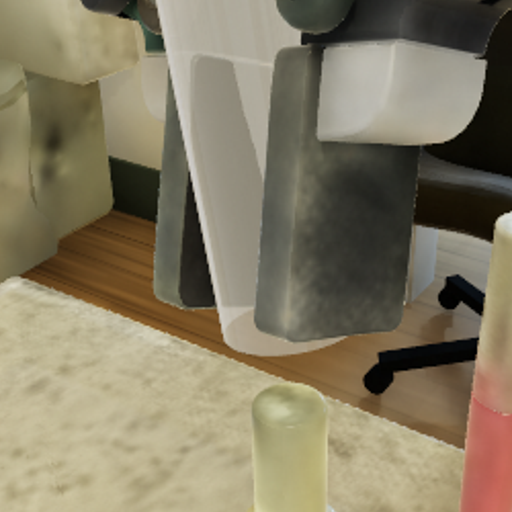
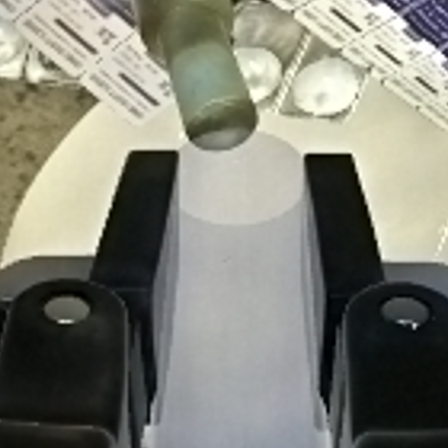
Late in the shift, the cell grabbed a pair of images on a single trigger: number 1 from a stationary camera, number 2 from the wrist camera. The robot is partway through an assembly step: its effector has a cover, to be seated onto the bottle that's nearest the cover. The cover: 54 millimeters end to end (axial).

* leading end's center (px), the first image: (293, 324)
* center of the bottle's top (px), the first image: (289, 402)
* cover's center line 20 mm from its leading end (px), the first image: (271, 196)
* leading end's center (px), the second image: (236, 179)
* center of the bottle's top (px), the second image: (223, 128)
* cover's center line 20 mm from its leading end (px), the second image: (237, 286)
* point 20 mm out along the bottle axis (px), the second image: (255, 218)
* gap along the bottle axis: 13.3 mm
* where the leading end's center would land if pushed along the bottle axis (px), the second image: (216, 121)
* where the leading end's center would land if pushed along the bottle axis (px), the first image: (293, 394)
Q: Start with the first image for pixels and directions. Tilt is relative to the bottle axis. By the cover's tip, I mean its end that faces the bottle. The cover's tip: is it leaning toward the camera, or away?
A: toward
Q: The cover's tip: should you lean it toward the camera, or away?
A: away
